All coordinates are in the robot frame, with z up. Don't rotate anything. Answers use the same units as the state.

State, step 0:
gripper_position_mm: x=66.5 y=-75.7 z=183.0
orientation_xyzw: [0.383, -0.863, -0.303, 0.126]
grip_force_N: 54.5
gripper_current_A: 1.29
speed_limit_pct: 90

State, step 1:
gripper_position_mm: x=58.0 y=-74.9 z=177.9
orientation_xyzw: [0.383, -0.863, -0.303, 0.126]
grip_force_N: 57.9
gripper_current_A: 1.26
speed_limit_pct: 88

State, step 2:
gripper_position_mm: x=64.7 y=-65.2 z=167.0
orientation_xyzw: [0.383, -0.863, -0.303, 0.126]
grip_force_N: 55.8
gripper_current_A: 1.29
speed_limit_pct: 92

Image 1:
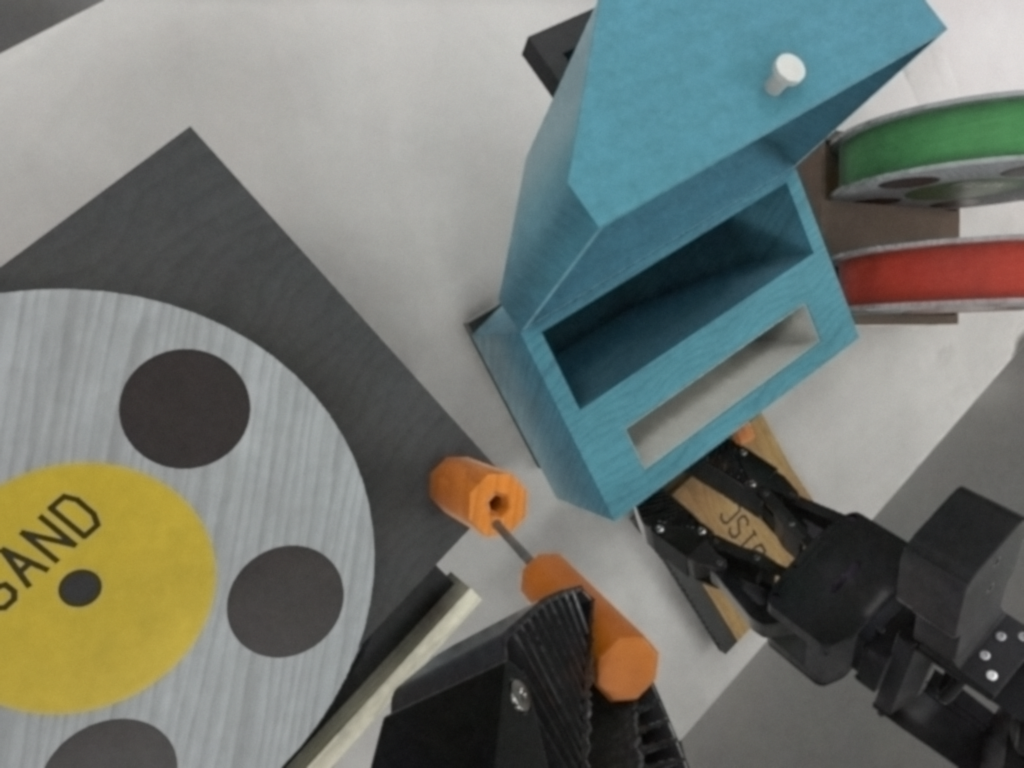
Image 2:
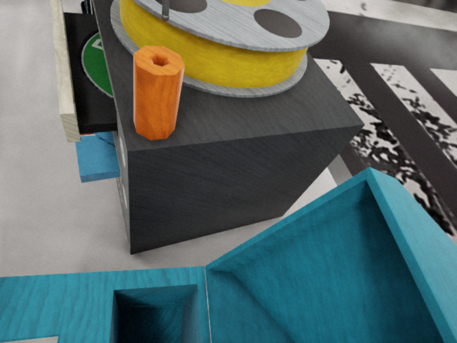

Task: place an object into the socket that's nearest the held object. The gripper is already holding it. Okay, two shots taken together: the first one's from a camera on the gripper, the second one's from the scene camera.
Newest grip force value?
55.8 N
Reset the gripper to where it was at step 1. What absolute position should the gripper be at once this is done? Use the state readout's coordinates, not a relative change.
x=58.0 y=-74.9 z=177.9
